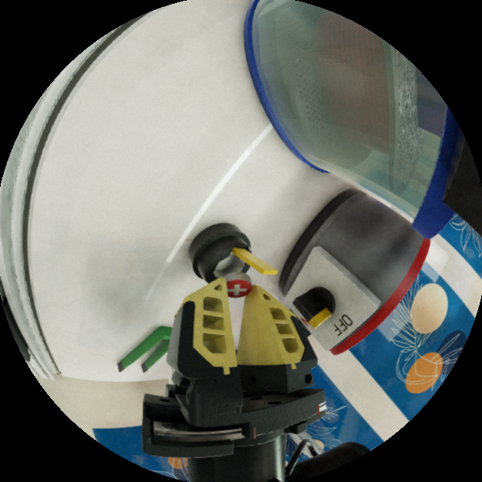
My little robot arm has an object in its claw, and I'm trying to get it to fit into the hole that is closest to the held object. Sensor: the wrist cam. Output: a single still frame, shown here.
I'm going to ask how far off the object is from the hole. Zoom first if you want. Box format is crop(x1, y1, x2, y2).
crop(180, 200, 280, 300)
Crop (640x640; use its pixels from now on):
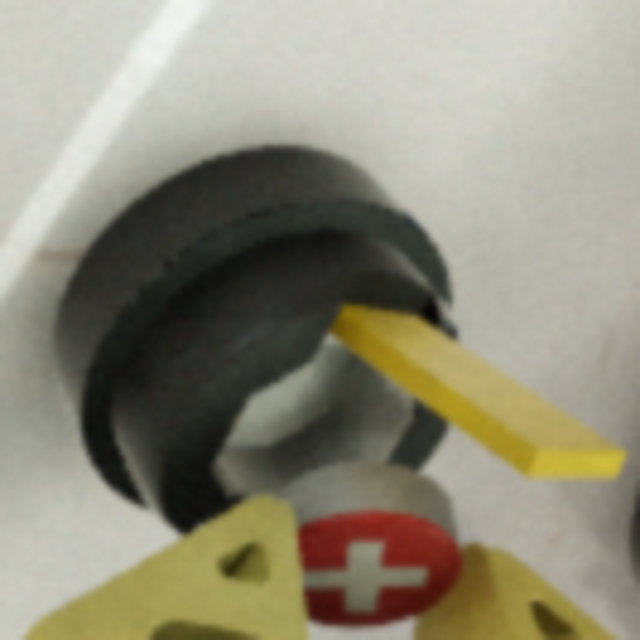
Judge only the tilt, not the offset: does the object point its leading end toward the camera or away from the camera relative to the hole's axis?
Away
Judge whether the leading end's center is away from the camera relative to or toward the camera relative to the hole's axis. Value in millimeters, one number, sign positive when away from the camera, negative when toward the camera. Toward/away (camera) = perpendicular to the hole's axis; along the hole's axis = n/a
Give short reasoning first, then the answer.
Leading end at (358, 520), hole at (313, 451)
Gap along the axis ≈ 11.4 mm
Pushed straight in, it lands at (314, 453)
Its miss has a component of 2.0 px away from the camera
Scale that way ≈ 4.91 px/mm
Offset = 2.0 / 4.91 = 0.4 mm
Answer: 0.4
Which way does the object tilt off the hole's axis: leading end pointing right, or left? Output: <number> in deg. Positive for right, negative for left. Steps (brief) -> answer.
Leading end at (358, 520)
10 mm back along its center line: (364, 593)
If it were straight, that would be at (401, 584)
The difference has a component of 35.4 px left
At about 9.14 px/mm, that's 35.4 / 9.14 = 3.9 mm
Its back end leans asin(3.9 / 10) = 23° that way, so its leading end points right
Answer: 23
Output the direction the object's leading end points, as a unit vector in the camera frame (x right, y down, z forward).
[-0.09, -0.64, 0.76]
